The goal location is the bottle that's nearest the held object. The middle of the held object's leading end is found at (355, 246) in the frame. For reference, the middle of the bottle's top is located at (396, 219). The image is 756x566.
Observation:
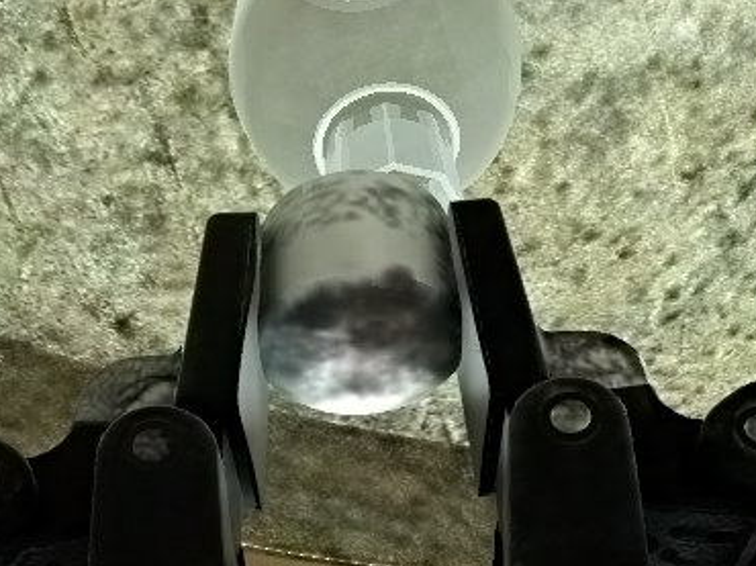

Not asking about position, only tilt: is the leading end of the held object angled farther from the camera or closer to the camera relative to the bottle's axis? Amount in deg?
closer, 1°

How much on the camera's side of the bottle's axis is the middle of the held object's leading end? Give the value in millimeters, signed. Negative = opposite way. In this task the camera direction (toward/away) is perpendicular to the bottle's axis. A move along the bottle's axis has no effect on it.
8

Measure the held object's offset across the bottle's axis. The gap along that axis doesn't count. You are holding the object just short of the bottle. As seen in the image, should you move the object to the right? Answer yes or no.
Yes

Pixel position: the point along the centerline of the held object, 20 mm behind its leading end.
(360, 345)

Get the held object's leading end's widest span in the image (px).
193 px

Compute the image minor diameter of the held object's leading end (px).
142 px

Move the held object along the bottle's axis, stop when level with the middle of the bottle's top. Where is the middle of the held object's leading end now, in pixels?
(352, 187)
